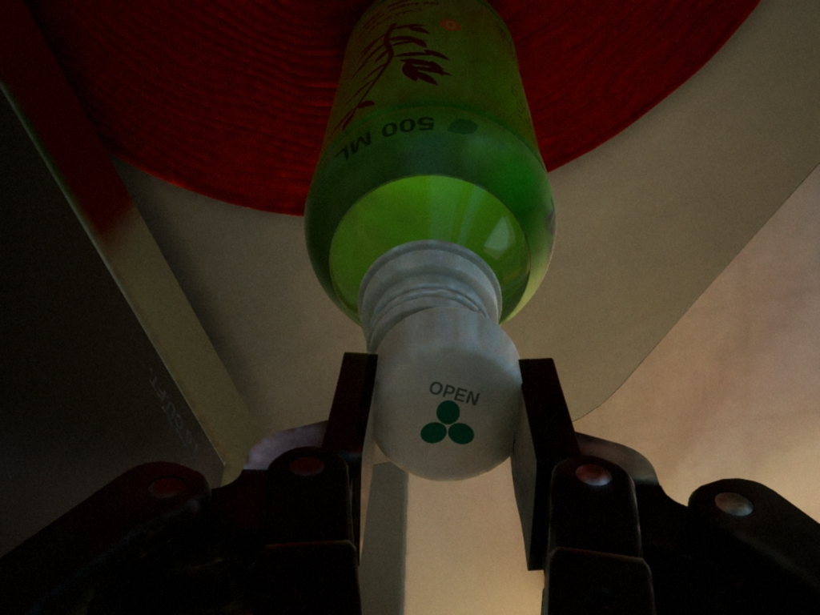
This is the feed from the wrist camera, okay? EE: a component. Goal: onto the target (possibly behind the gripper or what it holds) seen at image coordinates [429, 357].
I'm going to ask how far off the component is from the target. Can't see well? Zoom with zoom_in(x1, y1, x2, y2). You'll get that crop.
zoom_in(310, 240, 570, 500)
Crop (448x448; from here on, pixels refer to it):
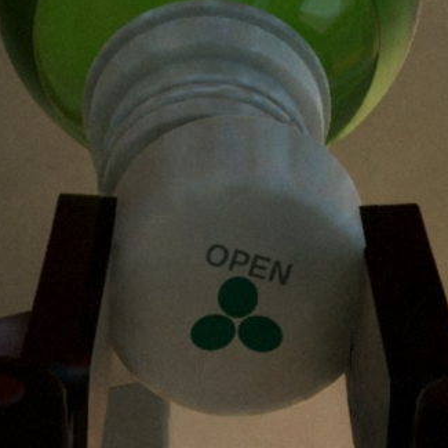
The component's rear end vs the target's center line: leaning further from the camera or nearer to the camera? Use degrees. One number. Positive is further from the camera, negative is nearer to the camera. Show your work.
Leading end at (235,230)
10 mm back along its center line: (236,270)
If it were straight, that would be at (236,284)
The difference has a component of 12.7 px nearer to the camera
At about 7.12 px/mm, that's 12.7 / 7.12 = 1.8 mm
Its rear end leans asin(1.8 / 10) = 10° that way, so its leading end points further from the camera
Answer: -10
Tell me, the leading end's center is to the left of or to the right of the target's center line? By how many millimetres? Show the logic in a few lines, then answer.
Leading end at (235,230), target at (206,203)
Gap along the axis ≈ 5.4 mm
Pushed straight on, it lands at (234,203)
Its miss has a component of 28.8 px to the right
Scale that way ≈ 8.35 px/mm
Offset = 28.8 / 8.35 = 3.4 mm
Answer: 3.4 mm right
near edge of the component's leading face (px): (234,110)
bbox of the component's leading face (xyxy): [107, 110, 364, 342]
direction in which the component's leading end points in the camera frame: [0.03, -0.38, 0.93]
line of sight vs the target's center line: 36 degrees
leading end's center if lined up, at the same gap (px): (205,230)
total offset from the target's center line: 3.4 mm
